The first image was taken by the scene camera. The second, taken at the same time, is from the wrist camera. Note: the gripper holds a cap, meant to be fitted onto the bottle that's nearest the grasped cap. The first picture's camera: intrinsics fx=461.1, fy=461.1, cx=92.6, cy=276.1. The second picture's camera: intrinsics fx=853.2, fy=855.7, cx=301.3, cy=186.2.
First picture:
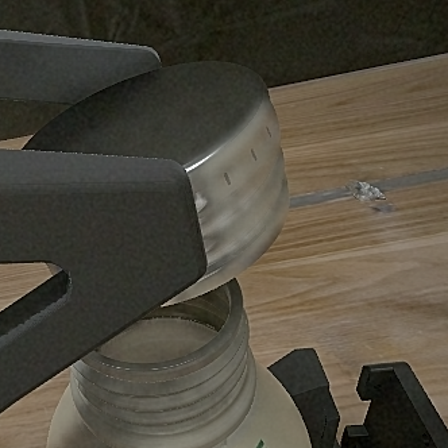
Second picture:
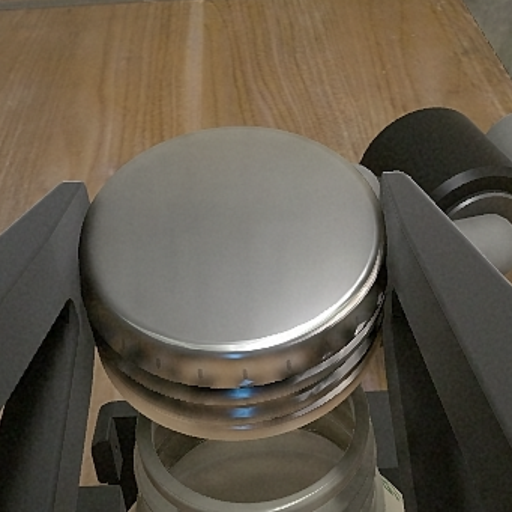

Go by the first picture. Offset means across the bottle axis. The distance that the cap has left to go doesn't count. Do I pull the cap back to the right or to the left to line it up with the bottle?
left

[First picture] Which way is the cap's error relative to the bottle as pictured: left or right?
Right

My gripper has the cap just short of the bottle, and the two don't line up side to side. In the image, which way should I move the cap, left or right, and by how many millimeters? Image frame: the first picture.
Left, 3.8 mm

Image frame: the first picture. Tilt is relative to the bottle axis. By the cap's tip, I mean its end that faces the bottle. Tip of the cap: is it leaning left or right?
Right.

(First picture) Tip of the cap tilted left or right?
Right

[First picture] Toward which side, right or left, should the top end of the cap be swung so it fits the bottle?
right

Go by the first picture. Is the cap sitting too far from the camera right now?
Yes

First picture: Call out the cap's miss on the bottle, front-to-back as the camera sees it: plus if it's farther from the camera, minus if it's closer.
+0.7 mm
